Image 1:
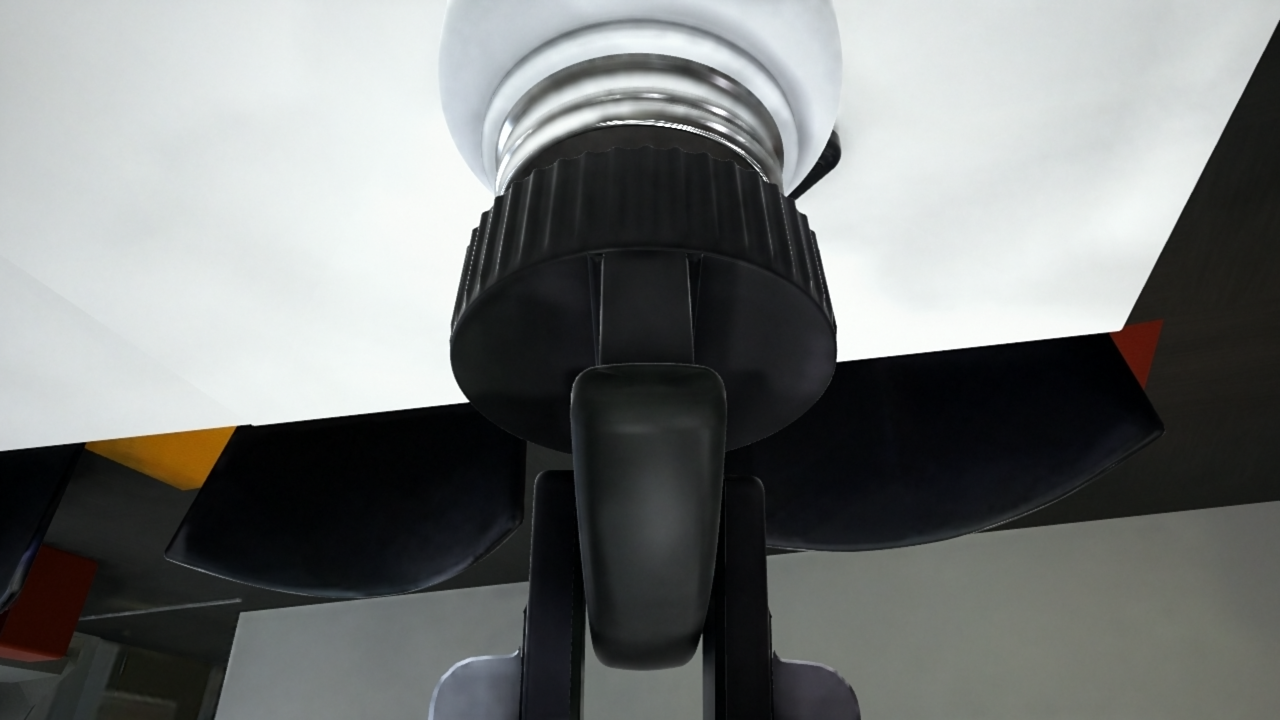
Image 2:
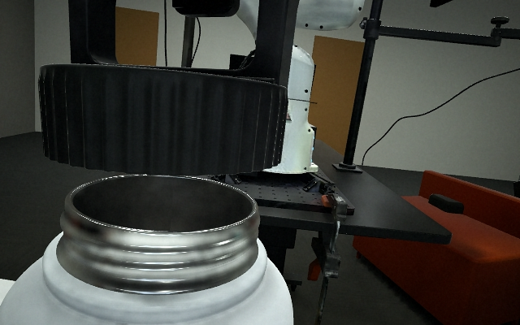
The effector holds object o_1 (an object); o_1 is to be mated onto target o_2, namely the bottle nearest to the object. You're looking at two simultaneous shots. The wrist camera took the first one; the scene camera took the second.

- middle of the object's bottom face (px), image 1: (642, 280)
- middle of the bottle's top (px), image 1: (638, 227)
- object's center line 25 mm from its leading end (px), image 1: (643, 389)
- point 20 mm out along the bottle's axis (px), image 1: (637, 309)
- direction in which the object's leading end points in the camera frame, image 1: [0.00, -0.83, 0.56]
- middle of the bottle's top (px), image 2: (168, 195)
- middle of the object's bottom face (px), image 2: (172, 153)
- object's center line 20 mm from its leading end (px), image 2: (174, 88)
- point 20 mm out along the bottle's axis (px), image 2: (173, 133)
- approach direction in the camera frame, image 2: [-0.13, 0.97, 0.19]
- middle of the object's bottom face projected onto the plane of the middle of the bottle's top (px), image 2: (169, 194)
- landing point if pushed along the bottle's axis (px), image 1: (643, 226)
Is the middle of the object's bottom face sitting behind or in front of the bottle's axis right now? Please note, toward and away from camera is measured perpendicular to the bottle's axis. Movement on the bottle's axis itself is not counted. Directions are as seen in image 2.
behind
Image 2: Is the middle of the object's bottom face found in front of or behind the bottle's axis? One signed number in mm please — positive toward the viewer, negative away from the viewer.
-1.0
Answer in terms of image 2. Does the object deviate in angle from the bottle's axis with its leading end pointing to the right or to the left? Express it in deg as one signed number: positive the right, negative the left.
3
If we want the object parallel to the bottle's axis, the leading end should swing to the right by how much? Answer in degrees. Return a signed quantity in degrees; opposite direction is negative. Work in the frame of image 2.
-3
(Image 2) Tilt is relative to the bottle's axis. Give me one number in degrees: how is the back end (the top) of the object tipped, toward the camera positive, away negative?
-2°
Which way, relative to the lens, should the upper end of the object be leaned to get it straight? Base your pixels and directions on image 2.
Toward the lens
